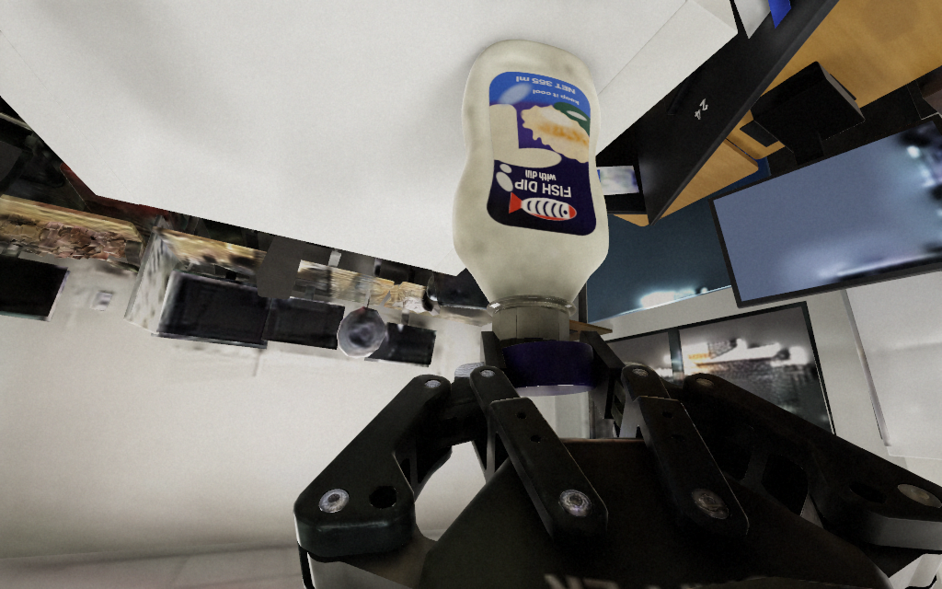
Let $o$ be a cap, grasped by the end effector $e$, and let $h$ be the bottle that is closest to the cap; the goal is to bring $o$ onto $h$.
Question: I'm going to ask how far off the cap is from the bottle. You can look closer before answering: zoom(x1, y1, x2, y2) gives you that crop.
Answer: zoom(420, 250, 610, 440)
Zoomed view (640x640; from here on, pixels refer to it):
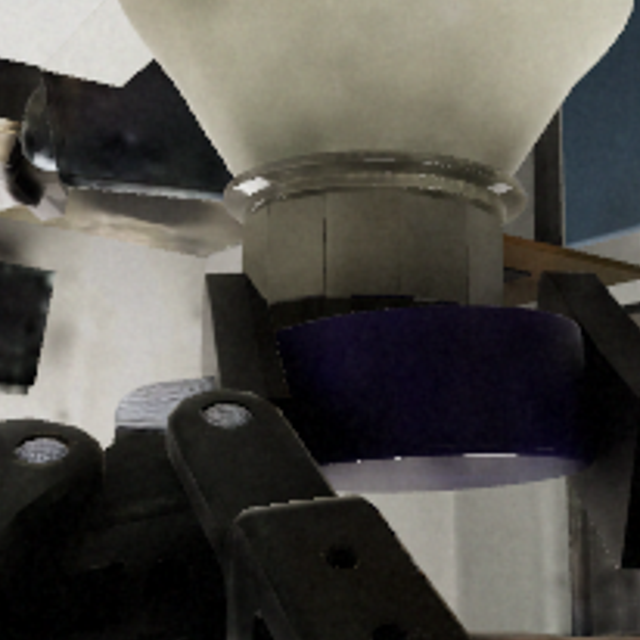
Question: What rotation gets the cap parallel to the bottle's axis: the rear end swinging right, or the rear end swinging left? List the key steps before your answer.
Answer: Leading end at (413, 340)
10 mm back along its center line: (419, 419)
If it were straight, that would be at (413, 419)
The difference has a component of 6.7 px right
At about 8.18 px/mm, that's 6.7 / 8.18 = 0.8 mm
Its rear end leans asin(0.8 / 10) = 5° that way, so its leading end points left
So: Left
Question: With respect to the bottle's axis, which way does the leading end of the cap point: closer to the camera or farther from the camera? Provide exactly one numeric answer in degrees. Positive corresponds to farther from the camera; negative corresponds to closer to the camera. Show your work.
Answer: If it were straight, the cap would be seen about 79° from end-on
It's seen about 78° from end-on
Its rear end leans 79 - 78 = 1° closer to the camera, so its leading end points farther from the camera
So: 1
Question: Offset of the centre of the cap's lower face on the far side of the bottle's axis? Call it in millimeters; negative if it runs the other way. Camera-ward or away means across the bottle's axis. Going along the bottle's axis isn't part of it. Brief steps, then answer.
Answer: Leading end at (413, 340), bottle at (371, 324)
Gap along the axis ≈ 3.2 mm
Pushed straight on, it lands at (413, 315)
Its miss has a component of 9.5 px closer to the camera
Scale that way ≈ 1.56 px/mm
Offset = 9.5 / 1.56 = 6.1 mm
So: -6.1
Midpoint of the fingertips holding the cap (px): (393, 334)
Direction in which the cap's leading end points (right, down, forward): [-0.01, -0.93, 0.36]
